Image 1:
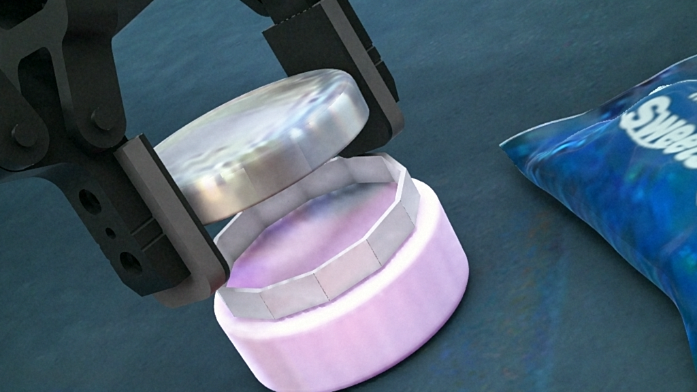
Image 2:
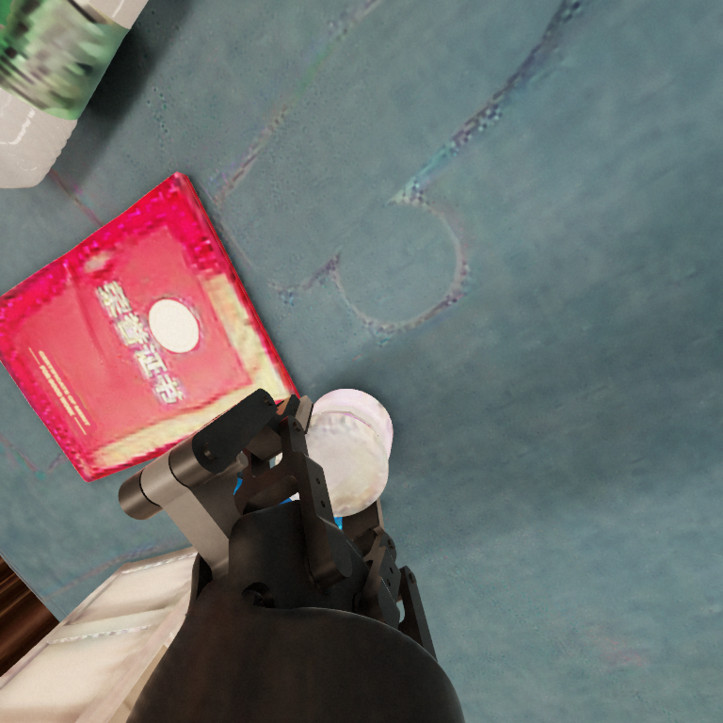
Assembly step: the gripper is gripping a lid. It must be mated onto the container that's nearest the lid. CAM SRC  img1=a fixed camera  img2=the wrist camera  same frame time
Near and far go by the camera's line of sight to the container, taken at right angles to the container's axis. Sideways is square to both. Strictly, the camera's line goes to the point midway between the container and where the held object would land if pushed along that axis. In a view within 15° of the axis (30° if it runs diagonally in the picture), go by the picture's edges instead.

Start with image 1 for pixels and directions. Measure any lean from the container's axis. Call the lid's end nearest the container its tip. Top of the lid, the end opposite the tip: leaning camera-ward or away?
Away
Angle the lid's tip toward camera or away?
away
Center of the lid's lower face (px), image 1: (253, 168)
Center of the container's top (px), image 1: (304, 219)
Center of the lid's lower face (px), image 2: (333, 461)
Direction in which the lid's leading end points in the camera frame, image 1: [0.44, 0.85, 0.29]
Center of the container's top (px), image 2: (340, 450)
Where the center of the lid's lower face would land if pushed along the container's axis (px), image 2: (341, 444)
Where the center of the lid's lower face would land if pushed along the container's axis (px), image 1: (288, 228)
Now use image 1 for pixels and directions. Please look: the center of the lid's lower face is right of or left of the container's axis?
Left
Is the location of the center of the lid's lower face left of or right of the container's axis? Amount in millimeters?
Left, 4 mm
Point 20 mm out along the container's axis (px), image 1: (264, 152)
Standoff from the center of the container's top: 18 mm
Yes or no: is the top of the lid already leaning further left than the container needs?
no
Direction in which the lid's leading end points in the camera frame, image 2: [0.06, -0.33, 0.94]
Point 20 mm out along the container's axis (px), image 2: (330, 470)
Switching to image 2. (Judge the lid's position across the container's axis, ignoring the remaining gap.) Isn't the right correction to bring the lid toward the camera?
No
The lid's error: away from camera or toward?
Toward the camera.
